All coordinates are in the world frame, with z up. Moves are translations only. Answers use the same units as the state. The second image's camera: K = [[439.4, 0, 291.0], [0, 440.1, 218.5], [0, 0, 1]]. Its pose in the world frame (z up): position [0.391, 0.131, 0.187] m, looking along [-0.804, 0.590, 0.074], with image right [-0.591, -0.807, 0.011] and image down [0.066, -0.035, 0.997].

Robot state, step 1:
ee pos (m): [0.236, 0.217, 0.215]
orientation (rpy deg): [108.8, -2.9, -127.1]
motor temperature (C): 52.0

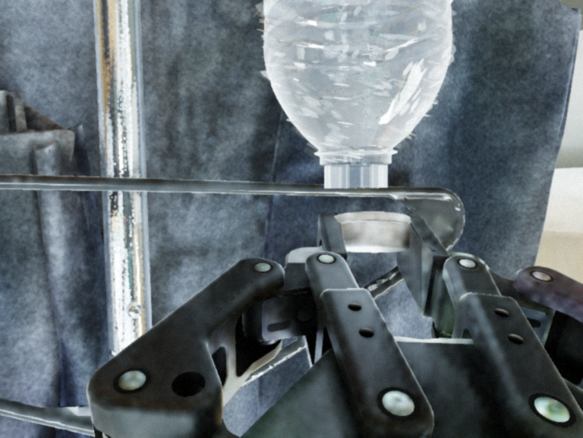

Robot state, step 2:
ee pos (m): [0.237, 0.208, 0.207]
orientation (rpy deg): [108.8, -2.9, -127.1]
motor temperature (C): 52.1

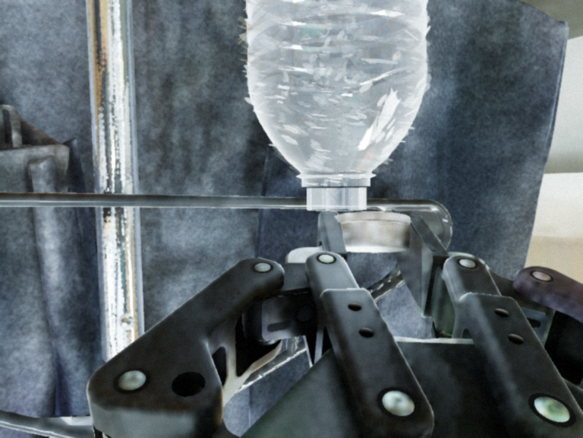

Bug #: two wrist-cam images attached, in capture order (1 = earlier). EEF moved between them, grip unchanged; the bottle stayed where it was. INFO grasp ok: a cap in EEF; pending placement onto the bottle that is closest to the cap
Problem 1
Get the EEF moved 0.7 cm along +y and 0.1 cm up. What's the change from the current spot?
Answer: [0.000, 0.007, 0.001]
